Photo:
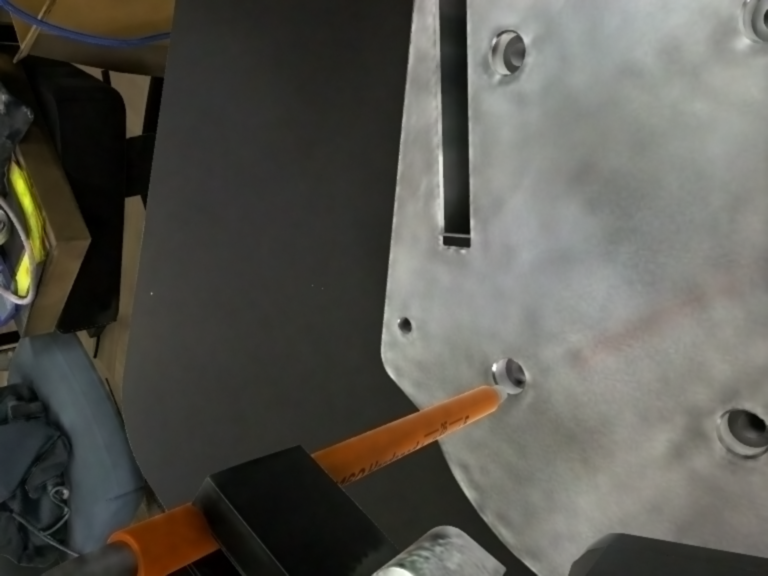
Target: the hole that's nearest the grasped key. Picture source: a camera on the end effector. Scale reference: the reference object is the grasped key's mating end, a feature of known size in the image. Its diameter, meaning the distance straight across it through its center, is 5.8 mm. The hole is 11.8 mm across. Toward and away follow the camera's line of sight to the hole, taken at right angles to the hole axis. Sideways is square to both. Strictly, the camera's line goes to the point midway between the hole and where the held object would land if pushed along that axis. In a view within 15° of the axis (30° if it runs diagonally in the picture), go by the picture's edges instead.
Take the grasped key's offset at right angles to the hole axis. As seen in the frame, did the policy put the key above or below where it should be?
Below
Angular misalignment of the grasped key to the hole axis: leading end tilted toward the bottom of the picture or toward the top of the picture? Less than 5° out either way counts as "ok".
ok
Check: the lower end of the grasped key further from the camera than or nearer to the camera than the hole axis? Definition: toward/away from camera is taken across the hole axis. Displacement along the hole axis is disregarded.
Nearer
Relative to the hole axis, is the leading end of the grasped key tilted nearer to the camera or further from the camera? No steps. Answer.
Further
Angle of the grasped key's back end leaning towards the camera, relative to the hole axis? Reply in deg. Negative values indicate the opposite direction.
+18
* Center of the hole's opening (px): (508, 376)
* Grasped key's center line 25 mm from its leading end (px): (469, 406)
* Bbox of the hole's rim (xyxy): [493, 359, 524, 394]
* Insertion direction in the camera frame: [0.70, -0.17, 0.69]
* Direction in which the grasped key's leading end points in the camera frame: [0.49, -0.02, 0.87]
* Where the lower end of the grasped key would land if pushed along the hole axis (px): (522, 382)
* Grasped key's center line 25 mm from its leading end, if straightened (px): (448, 417)
